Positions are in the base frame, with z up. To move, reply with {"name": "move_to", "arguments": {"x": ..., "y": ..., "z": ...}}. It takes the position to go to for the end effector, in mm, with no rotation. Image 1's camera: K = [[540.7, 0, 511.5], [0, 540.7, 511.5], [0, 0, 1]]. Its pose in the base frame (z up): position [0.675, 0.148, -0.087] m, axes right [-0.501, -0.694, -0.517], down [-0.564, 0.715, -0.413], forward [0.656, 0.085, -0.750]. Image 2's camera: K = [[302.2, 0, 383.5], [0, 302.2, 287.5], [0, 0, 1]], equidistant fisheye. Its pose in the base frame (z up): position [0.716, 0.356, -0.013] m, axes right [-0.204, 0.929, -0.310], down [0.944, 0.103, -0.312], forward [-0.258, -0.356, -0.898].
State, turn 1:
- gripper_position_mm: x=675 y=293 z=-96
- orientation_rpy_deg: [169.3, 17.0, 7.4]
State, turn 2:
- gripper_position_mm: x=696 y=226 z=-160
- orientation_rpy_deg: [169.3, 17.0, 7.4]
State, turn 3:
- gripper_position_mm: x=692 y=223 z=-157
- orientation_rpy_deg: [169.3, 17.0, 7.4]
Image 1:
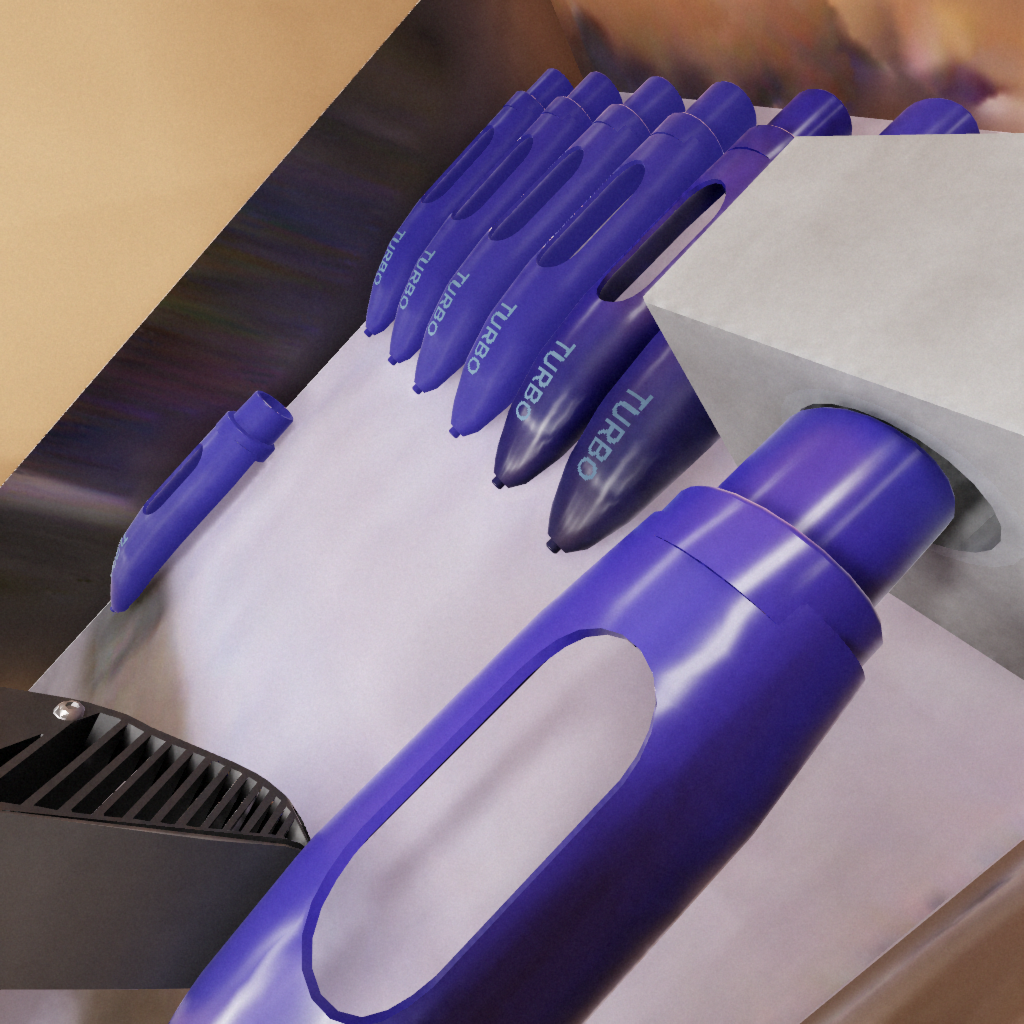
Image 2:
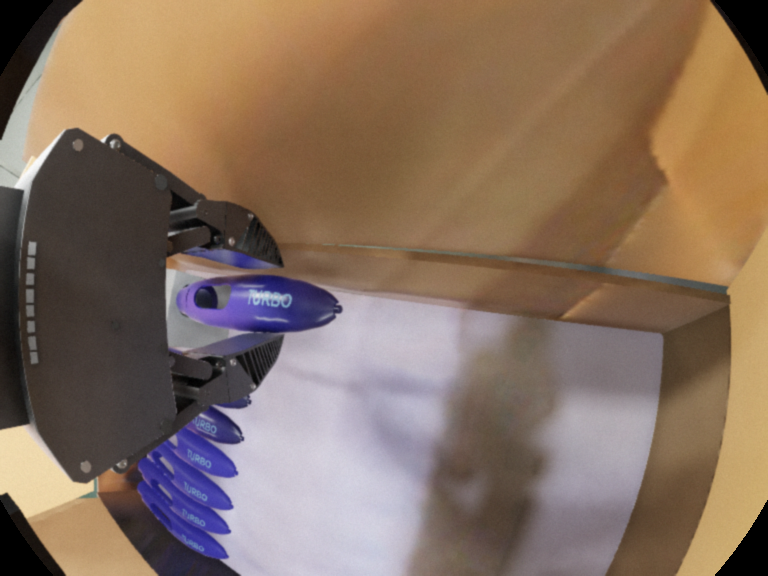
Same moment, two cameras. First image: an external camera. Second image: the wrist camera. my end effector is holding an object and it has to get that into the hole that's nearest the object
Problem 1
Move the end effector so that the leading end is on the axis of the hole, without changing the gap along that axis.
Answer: {"name": "move_to", "arguments": {"x": 691, "y": 223, "z": -162}}
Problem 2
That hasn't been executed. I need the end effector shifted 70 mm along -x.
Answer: {"name": "move_to", "arguments": {"x": 622, "y": 223, "z": -157}}
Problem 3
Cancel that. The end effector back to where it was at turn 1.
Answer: {"name": "move_to", "arguments": {"x": 675, "y": 293, "z": -96}}
